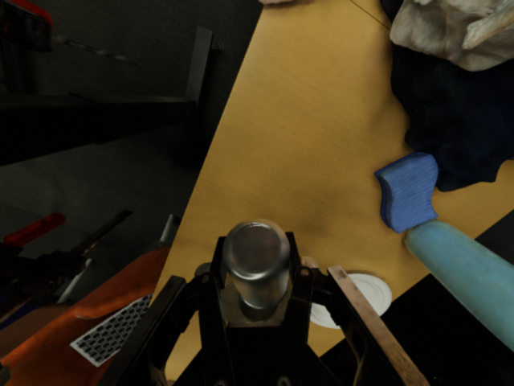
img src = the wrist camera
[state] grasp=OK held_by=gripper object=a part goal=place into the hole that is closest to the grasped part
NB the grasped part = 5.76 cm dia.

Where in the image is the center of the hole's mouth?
(258, 297)

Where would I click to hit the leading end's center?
(262, 279)

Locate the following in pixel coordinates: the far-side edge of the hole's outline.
(254, 277)

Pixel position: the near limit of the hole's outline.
(263, 320)

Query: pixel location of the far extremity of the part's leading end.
(256, 254)

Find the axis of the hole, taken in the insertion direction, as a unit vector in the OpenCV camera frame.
[0.10, 0.74, 0.67]

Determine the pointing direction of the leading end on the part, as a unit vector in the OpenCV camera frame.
[0.09, 0.66, 0.75]

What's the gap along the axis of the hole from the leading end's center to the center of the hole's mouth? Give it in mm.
Can't tell exactly from this far: probably 67 to 99 mm. A closer look would settle it.

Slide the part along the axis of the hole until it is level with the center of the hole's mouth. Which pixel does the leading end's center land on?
(267, 305)

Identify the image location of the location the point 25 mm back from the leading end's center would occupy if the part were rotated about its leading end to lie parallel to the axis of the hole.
(260, 268)

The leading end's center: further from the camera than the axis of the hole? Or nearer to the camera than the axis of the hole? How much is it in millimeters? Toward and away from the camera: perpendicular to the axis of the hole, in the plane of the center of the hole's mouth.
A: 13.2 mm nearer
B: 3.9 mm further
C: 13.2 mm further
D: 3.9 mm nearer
A

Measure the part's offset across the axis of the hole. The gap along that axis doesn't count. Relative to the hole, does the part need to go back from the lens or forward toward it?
Back from the lens, 13.2 mm.

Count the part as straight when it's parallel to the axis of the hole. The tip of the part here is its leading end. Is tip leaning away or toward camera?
away

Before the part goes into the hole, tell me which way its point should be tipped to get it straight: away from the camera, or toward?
Toward
